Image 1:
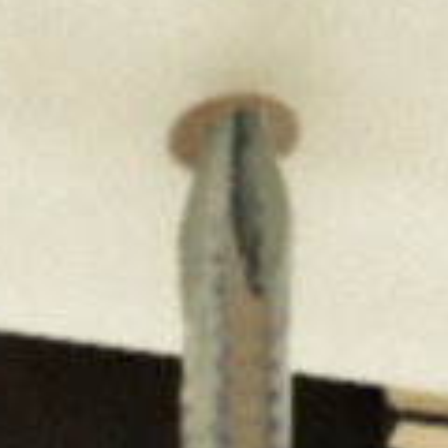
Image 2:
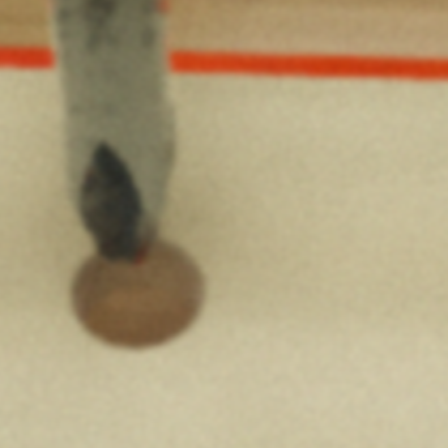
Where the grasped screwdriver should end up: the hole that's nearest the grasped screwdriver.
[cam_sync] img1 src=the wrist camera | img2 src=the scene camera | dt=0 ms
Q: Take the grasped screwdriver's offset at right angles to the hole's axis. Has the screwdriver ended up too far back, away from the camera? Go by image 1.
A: No
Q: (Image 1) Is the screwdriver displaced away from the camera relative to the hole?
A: No
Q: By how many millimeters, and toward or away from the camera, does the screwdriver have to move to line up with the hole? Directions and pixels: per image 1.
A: 4.7 mm away from the camera.
